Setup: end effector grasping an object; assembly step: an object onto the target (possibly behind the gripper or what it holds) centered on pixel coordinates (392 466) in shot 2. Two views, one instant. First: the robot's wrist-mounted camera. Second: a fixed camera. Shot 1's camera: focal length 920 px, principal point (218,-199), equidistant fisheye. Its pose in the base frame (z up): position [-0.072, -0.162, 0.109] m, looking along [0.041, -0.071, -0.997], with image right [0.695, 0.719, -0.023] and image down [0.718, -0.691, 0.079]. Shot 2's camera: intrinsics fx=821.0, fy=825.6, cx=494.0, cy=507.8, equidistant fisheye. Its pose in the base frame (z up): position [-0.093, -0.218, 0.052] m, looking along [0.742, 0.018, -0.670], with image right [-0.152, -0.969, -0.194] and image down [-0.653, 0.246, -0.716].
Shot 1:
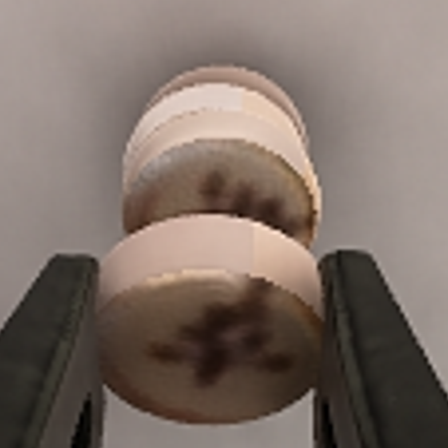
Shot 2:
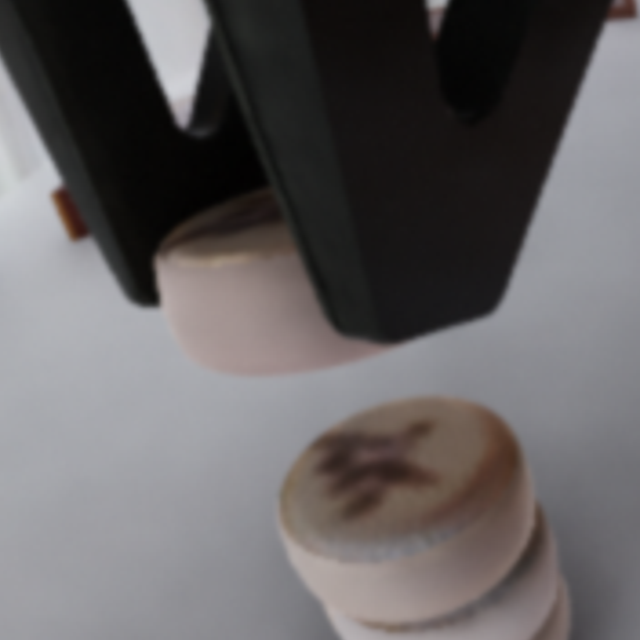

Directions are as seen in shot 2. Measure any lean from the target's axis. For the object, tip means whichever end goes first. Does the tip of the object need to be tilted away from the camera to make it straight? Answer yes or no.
yes
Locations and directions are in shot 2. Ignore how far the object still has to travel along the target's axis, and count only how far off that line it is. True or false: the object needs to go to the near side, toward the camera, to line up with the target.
False
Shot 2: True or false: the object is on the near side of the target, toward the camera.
True
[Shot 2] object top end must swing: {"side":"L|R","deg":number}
{"side":"L","deg":6}
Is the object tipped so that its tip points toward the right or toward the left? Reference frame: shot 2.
Its tip points toward the left.
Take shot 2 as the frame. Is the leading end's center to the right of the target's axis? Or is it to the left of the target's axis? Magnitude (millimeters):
0.9 mm left
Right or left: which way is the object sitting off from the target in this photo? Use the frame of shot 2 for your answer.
left
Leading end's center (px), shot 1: (210,295)
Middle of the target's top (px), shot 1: (219,223)
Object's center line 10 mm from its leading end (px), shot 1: (208,359)
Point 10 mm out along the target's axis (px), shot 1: (218,264)
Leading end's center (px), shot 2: (328,314)
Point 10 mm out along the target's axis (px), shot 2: (363,385)
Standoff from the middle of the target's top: 18.9 mm
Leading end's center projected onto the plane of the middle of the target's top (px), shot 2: (387,477)
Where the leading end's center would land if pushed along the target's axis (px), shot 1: (214,213)
